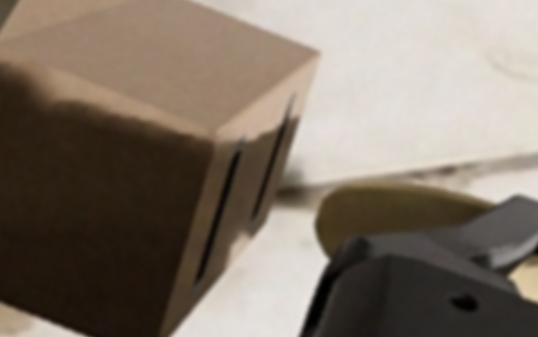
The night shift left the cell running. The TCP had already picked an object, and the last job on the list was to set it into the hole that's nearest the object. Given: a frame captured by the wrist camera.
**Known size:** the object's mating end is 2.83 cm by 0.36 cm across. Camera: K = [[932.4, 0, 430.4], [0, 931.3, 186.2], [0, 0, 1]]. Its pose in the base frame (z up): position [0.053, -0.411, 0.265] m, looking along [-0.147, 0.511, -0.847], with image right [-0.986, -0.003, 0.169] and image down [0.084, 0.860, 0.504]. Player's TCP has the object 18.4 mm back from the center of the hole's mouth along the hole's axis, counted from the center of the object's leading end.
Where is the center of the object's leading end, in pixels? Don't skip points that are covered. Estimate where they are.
[319, 209]

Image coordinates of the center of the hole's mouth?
[217, 218]

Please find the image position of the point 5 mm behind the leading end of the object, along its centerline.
[343, 220]

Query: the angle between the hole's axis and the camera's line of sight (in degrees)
78 deg

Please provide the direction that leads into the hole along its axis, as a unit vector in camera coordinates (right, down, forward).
[-0.93, -0.37, 0.01]

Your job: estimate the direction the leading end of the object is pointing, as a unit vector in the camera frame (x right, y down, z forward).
[-0.91, -0.41, 0.05]

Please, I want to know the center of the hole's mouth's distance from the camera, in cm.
18.7 cm

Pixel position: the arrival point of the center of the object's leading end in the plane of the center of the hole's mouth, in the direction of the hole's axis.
[229, 174]

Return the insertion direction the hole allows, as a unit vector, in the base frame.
[0.88, -0.31, -0.35]

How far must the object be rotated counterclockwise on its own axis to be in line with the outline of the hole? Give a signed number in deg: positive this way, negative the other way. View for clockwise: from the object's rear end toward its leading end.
-1

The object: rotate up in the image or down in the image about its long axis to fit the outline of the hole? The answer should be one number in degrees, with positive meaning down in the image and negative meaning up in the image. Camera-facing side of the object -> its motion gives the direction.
-1

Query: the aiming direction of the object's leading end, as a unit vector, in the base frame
[0.86, -0.32, -0.40]

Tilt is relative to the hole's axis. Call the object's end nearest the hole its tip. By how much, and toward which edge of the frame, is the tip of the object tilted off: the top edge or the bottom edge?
3° toward the top edge

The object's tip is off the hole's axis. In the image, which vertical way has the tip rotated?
Up

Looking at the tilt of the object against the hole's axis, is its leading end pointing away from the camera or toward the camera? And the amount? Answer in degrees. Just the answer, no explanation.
away, 3 deg

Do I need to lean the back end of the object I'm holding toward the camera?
No.

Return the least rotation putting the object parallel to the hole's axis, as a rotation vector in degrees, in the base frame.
[-1, -3, 1]

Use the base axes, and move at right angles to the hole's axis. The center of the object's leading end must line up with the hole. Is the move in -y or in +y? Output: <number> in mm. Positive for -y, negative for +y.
-10

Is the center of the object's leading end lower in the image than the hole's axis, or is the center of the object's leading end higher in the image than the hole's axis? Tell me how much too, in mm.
higher, 9 mm

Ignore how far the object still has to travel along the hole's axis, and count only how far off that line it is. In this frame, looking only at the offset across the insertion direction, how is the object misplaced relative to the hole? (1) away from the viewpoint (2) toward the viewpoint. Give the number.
2
